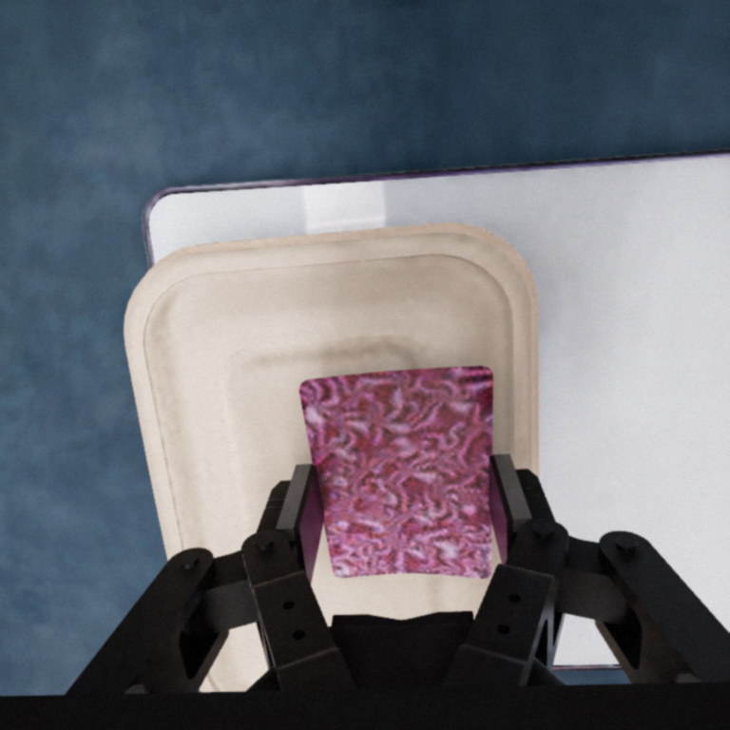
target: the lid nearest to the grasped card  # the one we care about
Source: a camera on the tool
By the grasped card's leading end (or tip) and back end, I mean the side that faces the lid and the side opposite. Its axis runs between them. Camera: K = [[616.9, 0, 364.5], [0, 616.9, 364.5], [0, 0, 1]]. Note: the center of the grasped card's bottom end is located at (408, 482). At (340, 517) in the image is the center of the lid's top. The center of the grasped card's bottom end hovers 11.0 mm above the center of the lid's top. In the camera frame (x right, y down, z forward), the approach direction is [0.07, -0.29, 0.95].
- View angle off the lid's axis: 32 degrees

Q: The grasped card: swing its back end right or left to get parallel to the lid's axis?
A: Left
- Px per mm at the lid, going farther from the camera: 2.5
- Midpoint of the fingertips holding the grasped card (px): (403, 488)

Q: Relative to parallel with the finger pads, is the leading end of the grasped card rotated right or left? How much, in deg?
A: 0 degrees

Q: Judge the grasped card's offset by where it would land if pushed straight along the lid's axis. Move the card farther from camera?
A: Yes

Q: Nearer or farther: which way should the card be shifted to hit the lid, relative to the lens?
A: Farther
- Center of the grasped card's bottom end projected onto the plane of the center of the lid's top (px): (408, 467)

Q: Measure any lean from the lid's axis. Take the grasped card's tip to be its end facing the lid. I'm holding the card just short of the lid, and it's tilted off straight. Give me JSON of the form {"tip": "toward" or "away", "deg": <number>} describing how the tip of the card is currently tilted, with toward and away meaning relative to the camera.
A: {"tip": "toward", "deg": 14}
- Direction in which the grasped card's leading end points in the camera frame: [0.03, -0.52, 0.85]
